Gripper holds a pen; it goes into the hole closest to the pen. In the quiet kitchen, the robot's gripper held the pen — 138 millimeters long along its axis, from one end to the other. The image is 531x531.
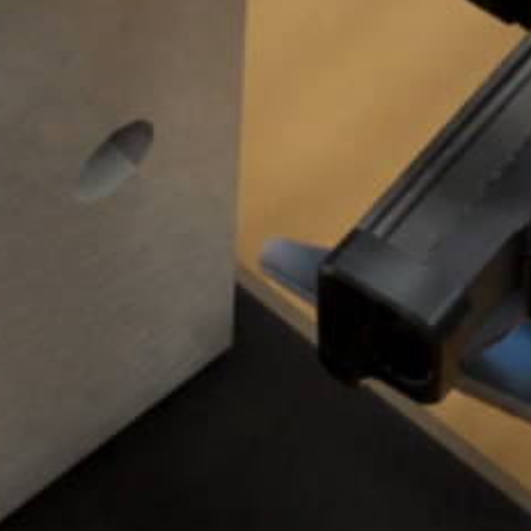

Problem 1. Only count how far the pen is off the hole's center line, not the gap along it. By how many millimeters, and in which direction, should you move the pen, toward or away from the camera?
4.8 mm away from the camera
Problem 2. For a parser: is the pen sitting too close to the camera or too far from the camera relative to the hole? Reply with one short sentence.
It is too close to the camera.
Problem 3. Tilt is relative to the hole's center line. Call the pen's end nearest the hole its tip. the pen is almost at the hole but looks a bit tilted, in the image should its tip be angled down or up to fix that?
its tip should be angled up.
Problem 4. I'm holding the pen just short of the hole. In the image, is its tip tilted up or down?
Down
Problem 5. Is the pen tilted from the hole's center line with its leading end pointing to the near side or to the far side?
Far side
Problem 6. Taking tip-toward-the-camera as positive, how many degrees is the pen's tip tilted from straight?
-11 degrees
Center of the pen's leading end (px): (269, 254)
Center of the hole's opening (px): (114, 161)
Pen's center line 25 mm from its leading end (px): (471, 337)
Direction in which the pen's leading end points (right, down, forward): [-0.77, -0.33, 0.55]
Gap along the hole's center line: 21.5 mm
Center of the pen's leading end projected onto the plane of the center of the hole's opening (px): (125, 120)
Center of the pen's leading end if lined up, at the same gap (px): (257, 295)
